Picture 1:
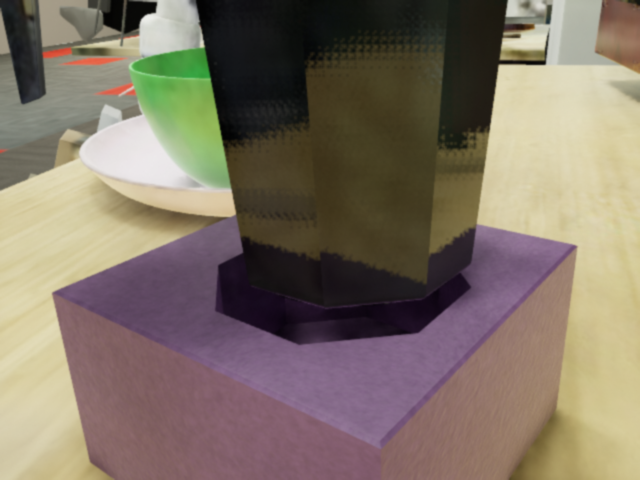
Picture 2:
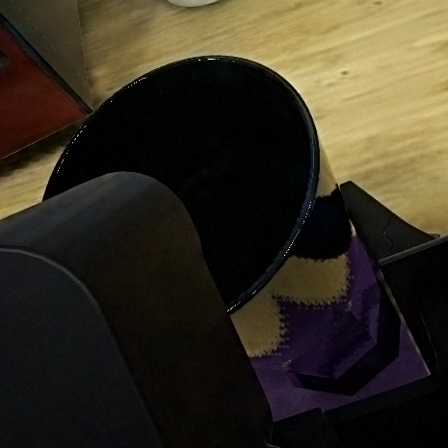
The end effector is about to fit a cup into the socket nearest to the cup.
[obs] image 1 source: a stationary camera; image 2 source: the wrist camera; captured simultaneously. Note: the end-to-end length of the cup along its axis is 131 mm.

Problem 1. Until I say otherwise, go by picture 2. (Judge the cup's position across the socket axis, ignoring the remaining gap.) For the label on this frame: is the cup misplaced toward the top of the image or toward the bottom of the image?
Top
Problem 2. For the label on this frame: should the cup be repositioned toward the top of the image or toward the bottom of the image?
Bottom
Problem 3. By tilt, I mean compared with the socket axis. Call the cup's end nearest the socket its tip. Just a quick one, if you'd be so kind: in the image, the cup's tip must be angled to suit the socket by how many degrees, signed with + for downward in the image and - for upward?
+2°
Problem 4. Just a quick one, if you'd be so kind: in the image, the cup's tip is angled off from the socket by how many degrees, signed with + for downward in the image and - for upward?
-2°
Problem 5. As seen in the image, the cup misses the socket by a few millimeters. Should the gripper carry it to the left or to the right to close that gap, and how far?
To the right, 4.1 mm
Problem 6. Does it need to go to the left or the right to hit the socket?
right
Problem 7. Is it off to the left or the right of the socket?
left
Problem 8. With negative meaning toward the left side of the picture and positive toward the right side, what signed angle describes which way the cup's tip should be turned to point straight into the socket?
-3°
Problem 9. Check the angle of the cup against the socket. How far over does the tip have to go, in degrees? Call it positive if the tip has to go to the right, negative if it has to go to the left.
-3°
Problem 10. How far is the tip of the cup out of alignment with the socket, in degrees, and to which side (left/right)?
3 degrees, right
